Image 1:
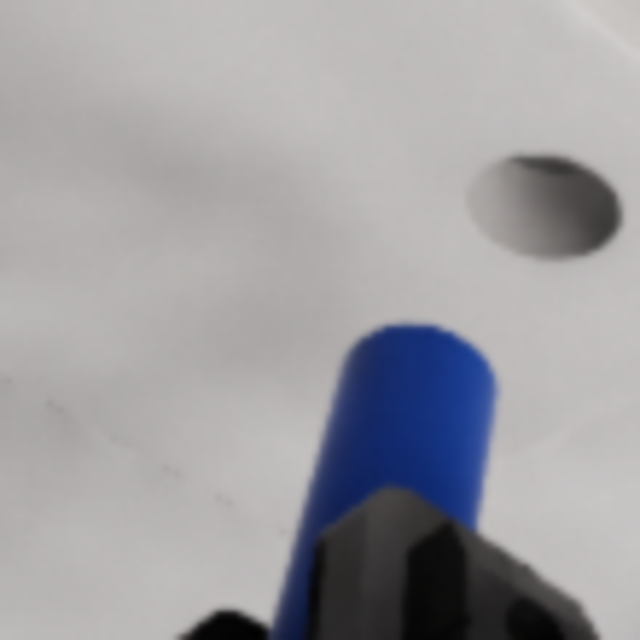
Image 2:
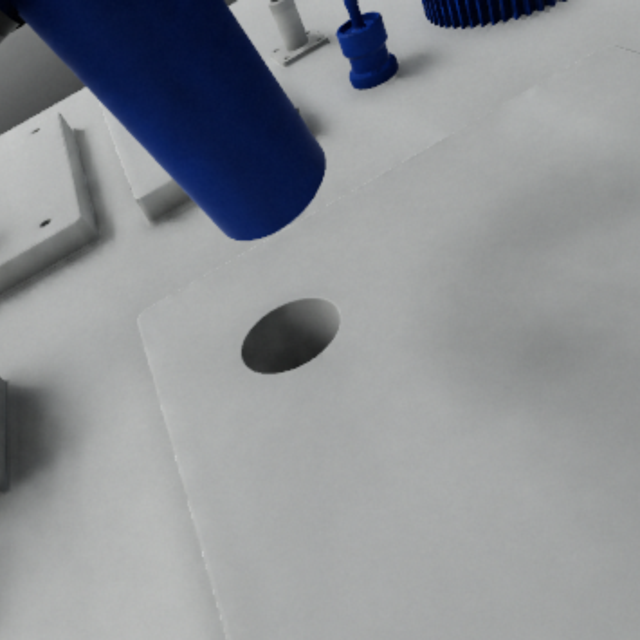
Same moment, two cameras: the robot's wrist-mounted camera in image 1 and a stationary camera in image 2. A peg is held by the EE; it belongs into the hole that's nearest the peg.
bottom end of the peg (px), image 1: (418, 384)
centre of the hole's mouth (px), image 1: (542, 209)
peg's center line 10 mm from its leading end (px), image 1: (405, 450)
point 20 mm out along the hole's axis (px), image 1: (521, 355)
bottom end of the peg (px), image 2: (272, 190)
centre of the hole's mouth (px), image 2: (289, 333)
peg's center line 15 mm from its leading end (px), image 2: (195, 94)
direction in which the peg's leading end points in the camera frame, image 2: [0.46, 0.41, 0.79]
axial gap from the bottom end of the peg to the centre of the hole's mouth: 25 mm
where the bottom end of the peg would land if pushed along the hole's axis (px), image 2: (342, 334)
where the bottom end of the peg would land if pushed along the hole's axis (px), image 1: (453, 202)
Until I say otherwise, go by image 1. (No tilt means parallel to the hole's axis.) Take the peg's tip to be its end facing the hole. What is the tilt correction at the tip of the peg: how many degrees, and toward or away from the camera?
15° toward the camera
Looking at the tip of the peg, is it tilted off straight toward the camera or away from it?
Away
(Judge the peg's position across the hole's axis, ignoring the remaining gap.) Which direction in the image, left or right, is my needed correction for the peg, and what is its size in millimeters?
Right, 10 mm
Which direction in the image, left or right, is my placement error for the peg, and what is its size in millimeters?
Left, 10 mm
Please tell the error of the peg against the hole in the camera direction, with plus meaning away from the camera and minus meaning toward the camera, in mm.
+1 mm
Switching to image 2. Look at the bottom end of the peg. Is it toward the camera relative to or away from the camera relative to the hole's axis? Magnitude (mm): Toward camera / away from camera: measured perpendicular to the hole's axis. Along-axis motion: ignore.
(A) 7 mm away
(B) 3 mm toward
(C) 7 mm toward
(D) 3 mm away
C
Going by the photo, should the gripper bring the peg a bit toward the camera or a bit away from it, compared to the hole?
A bit away from the camera, 7 mm.
